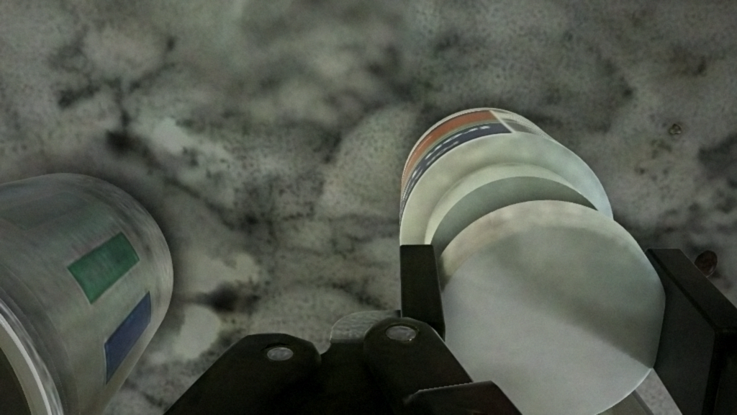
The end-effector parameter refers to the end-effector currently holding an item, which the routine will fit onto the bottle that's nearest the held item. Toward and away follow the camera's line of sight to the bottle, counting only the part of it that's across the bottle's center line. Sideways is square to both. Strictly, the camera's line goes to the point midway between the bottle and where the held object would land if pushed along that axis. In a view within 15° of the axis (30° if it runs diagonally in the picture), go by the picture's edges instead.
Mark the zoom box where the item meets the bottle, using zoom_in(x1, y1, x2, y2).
zoom_in(330, 25, 720, 415)
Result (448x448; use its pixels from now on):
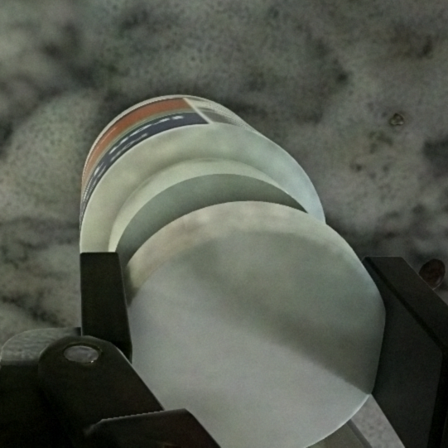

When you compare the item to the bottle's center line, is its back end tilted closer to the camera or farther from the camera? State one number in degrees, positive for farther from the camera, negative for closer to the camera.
10

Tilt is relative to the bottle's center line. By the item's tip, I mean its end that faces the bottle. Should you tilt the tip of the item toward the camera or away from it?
away

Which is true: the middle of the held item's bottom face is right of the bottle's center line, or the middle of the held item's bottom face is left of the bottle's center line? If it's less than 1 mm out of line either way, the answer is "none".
none

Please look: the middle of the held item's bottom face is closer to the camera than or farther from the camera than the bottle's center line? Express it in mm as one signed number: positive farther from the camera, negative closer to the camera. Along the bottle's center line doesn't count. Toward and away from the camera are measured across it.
6

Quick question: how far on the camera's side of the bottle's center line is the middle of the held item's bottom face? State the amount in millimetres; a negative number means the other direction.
-6
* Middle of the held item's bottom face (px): (238, 319)
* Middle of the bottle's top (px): (219, 281)
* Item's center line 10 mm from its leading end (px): (248, 349)
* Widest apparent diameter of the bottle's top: 221 px
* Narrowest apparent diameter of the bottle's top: 205 px
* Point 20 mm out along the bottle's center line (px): (236, 317)
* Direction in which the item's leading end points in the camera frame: [0.03, -0.39, 0.92]
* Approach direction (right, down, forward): [0.05, -0.22, 0.97]
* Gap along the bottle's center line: 7 mm
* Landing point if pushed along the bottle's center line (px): (232, 307)
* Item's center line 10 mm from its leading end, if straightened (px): (248, 339)
